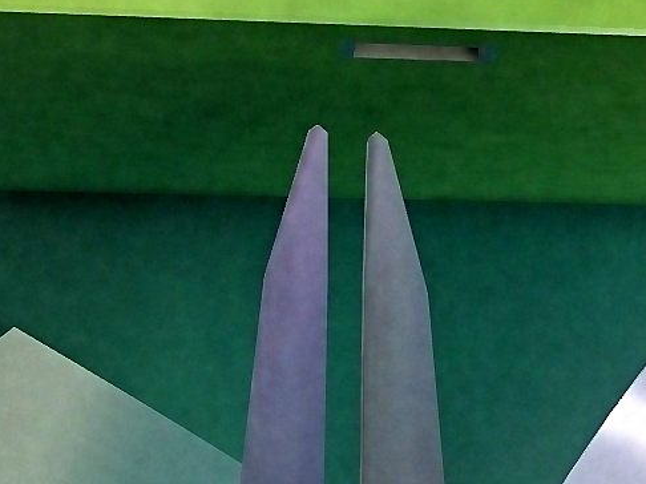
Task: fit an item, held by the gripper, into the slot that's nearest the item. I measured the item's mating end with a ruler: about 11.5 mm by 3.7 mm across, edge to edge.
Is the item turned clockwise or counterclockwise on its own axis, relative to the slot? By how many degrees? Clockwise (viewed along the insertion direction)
0.8° clockwise

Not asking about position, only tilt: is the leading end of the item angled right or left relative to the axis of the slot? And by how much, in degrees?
0.3° left

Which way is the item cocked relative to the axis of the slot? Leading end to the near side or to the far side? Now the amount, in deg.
4.9° to the far side

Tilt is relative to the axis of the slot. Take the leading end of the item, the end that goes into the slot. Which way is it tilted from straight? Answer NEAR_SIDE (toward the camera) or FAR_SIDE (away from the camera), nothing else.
FAR_SIDE

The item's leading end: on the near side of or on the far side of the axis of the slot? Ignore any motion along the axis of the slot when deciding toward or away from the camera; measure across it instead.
Near side

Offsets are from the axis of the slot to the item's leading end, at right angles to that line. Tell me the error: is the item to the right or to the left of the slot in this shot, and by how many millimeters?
To the left, 7 millimeters

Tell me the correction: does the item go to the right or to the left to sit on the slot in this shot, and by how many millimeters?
To the right, 7 millimeters

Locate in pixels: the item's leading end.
(346, 126)

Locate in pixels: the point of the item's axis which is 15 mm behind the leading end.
(344, 290)

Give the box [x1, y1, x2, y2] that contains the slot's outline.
[353, 42, 486, 61]

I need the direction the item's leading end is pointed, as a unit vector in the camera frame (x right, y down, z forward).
[0.00, -0.97, 0.25]

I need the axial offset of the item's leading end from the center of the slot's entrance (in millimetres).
8

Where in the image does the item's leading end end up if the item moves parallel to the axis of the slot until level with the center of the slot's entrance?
(348, 41)

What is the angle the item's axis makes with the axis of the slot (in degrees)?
4.9
